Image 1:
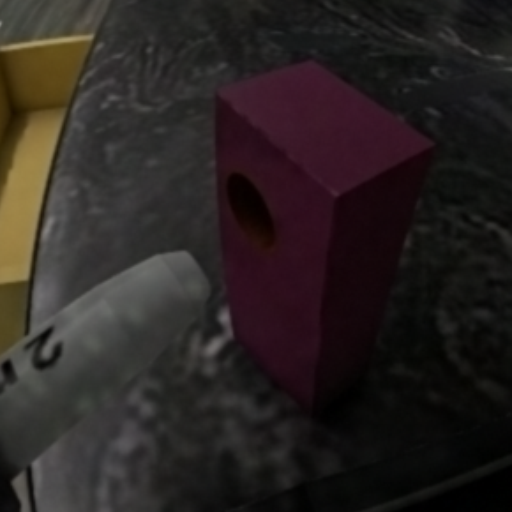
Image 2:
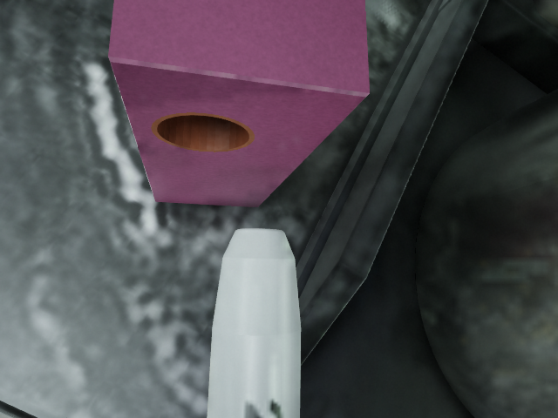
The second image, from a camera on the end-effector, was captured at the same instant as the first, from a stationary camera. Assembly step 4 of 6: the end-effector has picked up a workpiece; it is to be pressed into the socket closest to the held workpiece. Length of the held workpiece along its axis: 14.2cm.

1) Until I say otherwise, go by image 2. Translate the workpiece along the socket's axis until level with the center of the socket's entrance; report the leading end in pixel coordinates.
(261, 130)
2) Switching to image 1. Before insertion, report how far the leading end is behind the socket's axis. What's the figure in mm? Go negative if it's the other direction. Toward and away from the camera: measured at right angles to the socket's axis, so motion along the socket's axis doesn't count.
-13
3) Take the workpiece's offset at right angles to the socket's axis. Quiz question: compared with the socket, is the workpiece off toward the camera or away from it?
Toward it
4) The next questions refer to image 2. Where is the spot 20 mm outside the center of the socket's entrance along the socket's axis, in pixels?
(200, 216)
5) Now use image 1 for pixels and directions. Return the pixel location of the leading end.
(198, 271)
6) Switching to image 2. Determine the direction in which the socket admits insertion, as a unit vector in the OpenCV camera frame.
[0.00, -0.98, 0.20]
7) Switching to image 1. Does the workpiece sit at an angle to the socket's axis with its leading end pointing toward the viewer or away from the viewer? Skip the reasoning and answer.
Toward
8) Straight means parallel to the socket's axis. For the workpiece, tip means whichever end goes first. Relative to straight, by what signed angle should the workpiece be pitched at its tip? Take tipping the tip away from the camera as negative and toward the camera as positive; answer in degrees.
-3°
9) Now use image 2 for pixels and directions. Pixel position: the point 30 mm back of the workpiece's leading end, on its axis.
(257, 371)
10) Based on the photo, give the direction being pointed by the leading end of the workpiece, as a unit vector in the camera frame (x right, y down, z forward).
[0.01, -0.99, 0.12]
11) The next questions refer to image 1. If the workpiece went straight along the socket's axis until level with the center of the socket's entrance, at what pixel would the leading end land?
(279, 222)
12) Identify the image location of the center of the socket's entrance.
(249, 211)
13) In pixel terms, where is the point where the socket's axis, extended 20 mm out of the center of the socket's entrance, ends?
(184, 247)
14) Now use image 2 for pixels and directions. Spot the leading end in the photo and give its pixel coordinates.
(259, 229)
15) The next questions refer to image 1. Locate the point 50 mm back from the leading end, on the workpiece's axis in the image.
(17, 412)
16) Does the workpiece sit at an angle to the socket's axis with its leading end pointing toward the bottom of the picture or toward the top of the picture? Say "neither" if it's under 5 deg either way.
neither
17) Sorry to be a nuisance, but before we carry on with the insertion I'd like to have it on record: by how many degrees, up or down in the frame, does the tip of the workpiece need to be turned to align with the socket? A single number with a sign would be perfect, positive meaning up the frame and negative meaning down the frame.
-4°
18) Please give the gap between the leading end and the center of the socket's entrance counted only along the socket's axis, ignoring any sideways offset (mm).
23 mm
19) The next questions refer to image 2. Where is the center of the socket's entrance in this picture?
(204, 134)
